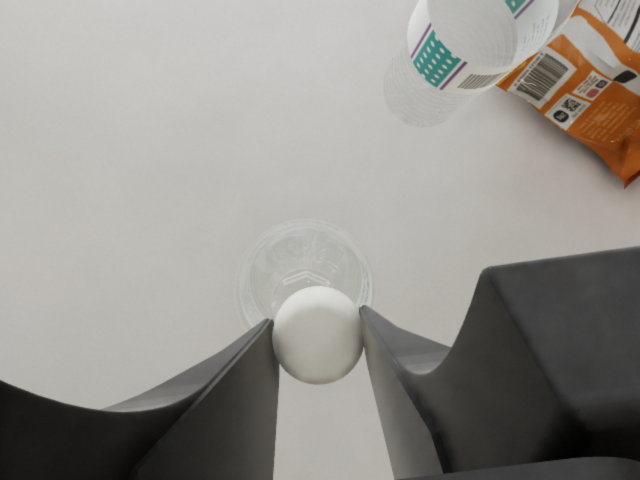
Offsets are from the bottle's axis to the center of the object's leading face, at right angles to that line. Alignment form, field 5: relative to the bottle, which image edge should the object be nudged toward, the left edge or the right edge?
Left edge
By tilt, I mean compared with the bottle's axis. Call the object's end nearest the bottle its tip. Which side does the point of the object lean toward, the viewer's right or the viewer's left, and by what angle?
The viewer's right, 2°
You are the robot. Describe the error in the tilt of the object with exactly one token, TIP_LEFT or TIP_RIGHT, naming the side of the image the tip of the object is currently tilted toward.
TIP_RIGHT
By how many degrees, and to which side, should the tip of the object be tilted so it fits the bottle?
2° to the left
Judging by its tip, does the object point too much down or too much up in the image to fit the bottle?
up
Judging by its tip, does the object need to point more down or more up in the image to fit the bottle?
down
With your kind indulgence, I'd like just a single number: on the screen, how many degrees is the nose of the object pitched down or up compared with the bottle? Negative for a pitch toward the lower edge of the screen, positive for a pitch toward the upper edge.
+5°
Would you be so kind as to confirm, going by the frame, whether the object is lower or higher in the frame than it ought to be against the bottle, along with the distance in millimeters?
Lower, 5.9 mm
